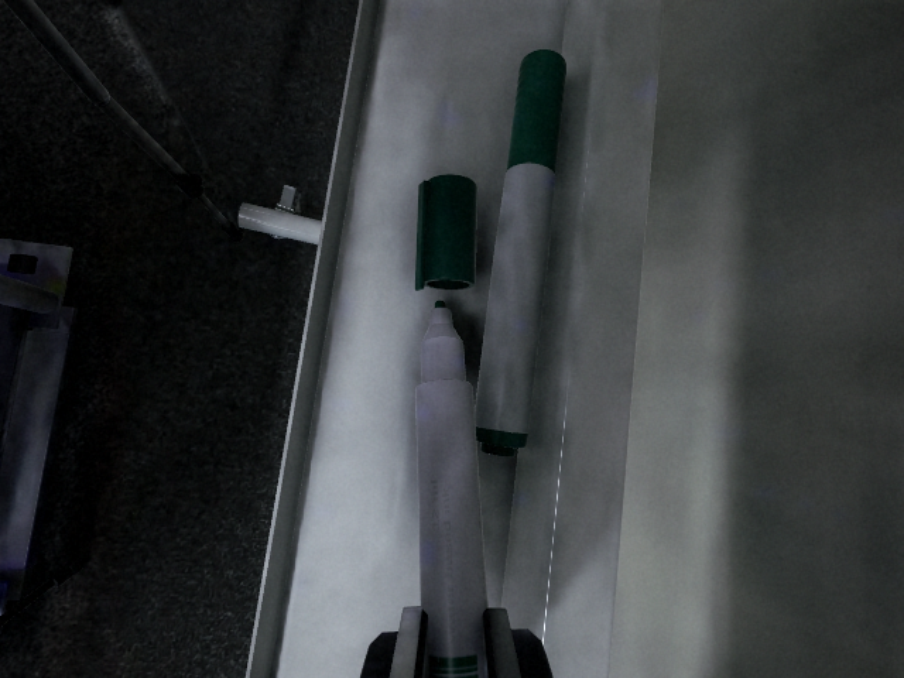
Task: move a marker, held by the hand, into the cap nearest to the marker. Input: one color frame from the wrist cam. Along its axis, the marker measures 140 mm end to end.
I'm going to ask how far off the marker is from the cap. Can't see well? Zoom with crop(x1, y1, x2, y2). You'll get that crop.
crop(360, 270, 510, 420)
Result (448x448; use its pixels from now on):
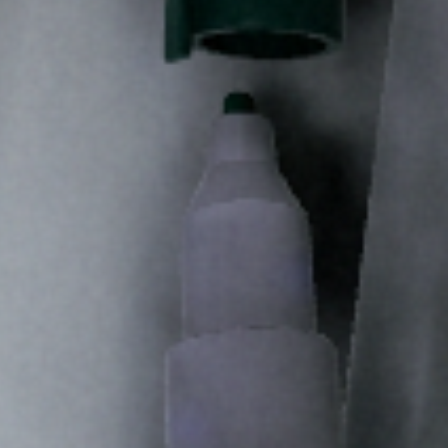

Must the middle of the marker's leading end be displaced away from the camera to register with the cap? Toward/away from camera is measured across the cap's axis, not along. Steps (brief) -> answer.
Leading end at (238,93), cap at (263,44)
Gap along the axis ≈ 4.7 mm
Pushed straight in, it lands at (239,52)
Its miss has a component of 8.2 px away from the camera
Scale that way ≈ 1.86 px/mm
Offset = 8.2 / 1.86 = 4.4 mm
Answer: no

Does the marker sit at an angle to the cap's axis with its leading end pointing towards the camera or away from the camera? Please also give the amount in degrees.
away, 19°

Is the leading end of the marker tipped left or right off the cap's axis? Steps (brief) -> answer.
Leading end at (238,93)
30 mm back along its center line: (250,352)
If it were straight, that would be at (229,365)
The difference has a component of 20.9 px right
At about 9.47 px/mm, that's 20.9 / 9.47 = 2.2 mm
Its rear end leans asin(2.2 / 30) = 4° that way, so its leading end points left
Answer: left

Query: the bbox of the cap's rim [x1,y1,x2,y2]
[200, 30, 327, 57]

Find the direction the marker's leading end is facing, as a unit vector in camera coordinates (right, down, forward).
[-0.05, -0.91, 0.40]

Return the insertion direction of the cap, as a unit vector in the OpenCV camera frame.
[0.03, -1.00, 0.08]
